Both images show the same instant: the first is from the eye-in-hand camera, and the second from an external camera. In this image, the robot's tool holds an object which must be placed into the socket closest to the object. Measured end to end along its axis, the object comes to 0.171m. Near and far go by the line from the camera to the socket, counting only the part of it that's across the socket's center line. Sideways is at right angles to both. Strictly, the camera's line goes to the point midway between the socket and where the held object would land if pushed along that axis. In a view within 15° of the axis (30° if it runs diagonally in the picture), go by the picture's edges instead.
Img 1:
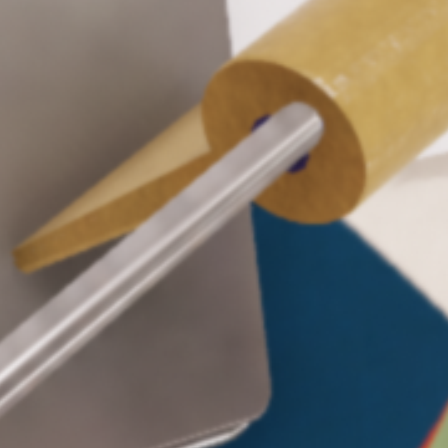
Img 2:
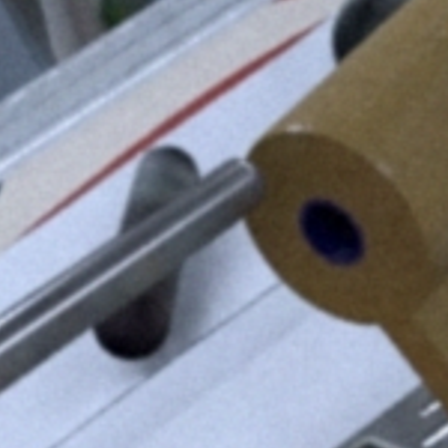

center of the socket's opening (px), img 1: (279, 144)
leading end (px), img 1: (306, 120)
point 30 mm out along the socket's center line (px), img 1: (54, 328)
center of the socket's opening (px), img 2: (331, 233)
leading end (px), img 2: (249, 179)
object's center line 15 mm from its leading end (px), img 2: (116, 272)
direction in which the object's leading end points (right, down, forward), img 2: [0.59, -0.58, 0.57]
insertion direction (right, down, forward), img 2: [0.52, -0.66, 0.54]
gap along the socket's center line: 2.1 mm
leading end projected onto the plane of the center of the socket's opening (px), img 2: (265, 165)
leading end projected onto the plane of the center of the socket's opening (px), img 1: (322, 107)
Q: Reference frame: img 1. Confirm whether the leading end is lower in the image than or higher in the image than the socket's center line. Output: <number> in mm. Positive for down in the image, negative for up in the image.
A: -0.2
